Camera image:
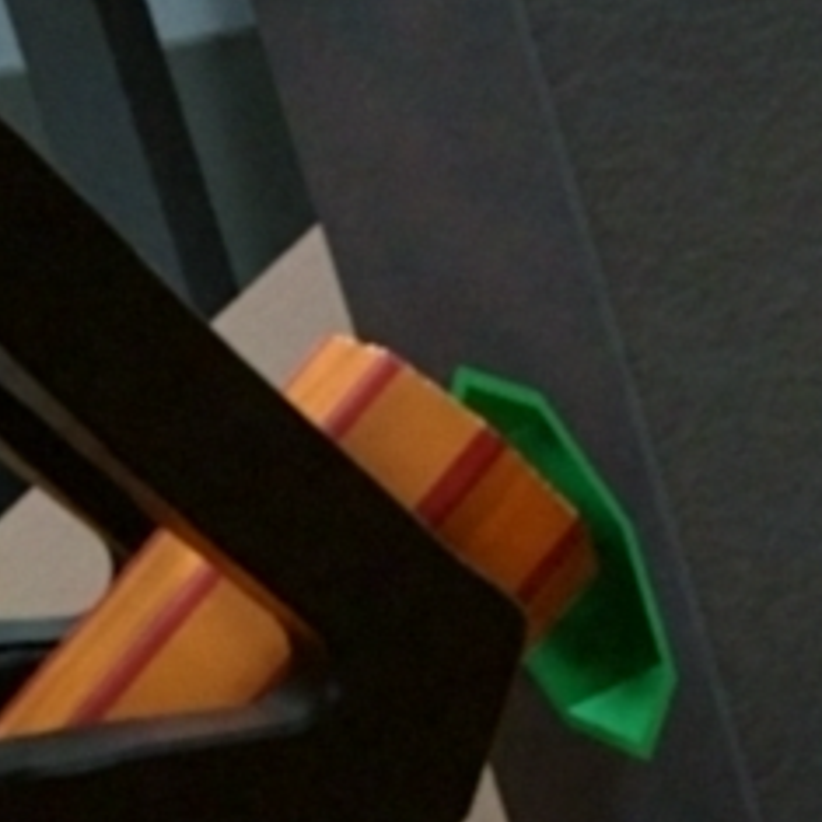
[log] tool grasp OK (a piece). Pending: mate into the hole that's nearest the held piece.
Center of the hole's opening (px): x=553, y=563
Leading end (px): x=465, y=450
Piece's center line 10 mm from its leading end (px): x=363, y=570
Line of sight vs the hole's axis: 67.8°
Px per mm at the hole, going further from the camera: 5.9
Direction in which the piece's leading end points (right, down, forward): [0.65, -0.76, 0.08]
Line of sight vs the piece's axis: 79.4°
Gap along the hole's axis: 5 mm
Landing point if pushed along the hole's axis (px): x=530, y=419
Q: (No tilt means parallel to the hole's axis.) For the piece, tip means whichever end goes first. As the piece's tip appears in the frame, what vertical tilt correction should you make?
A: Tip tilted down
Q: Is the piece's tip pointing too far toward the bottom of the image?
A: No
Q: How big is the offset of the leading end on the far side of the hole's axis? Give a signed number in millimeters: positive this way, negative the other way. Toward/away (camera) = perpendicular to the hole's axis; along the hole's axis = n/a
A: -7
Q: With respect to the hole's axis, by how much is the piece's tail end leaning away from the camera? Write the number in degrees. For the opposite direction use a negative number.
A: 10.5
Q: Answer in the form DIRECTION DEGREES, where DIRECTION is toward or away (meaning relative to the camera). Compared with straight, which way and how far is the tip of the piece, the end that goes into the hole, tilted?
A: toward 10.5
